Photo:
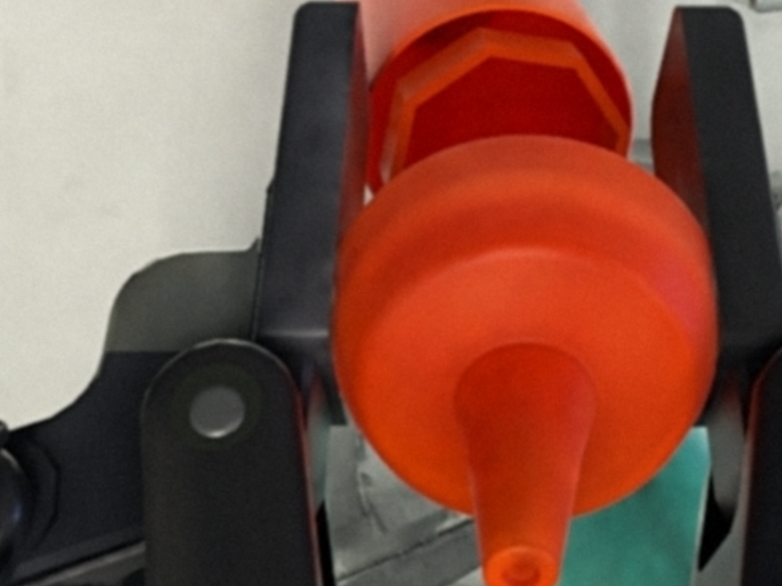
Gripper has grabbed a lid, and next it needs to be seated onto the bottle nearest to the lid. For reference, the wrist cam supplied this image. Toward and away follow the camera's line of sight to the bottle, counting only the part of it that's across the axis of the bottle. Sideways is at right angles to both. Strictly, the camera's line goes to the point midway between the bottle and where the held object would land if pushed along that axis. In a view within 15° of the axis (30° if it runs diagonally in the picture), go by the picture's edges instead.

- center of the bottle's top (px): (510, 161)
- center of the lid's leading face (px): (523, 310)
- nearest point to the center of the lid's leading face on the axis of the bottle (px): (585, 301)
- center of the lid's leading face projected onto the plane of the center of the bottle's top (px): (461, 168)
